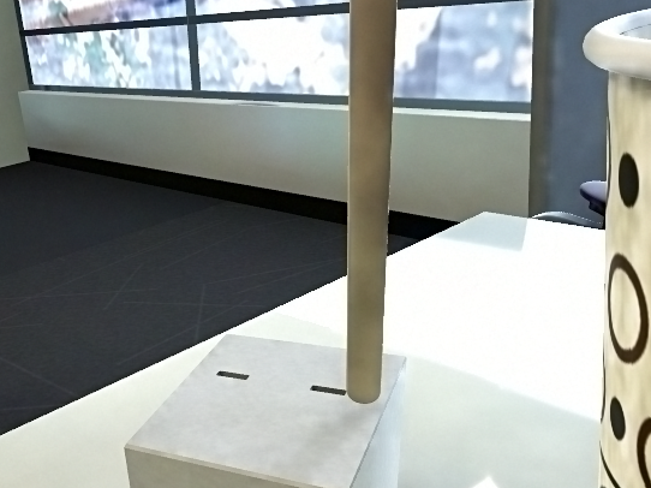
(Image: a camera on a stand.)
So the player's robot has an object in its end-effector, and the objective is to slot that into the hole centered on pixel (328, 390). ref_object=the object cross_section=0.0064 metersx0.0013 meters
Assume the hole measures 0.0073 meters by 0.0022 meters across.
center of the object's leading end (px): [363, 402]
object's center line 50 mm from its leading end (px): [369, 144]
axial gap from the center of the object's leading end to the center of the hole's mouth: 1.2 mm
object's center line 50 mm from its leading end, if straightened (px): [374, 137]
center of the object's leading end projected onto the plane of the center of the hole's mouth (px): [362, 407]

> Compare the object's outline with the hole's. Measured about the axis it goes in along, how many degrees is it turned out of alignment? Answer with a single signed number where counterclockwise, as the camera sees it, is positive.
+9.6 degrees

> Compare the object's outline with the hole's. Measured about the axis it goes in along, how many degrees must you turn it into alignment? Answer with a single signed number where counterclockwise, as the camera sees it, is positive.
-9.6 degrees

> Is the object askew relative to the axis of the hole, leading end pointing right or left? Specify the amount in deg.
right, 0.9°

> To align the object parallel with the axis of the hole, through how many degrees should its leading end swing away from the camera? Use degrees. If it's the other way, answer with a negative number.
-4.8

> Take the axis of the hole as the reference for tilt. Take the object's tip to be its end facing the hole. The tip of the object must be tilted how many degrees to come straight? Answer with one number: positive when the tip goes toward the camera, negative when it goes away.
+4.8°

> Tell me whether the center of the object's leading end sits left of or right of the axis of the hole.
right

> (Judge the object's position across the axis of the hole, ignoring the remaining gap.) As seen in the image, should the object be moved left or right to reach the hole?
Left

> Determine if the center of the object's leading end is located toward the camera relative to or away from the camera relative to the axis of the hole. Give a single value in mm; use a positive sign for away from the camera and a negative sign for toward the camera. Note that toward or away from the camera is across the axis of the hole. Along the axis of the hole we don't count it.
-6.1

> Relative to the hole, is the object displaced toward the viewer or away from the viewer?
Toward the viewer
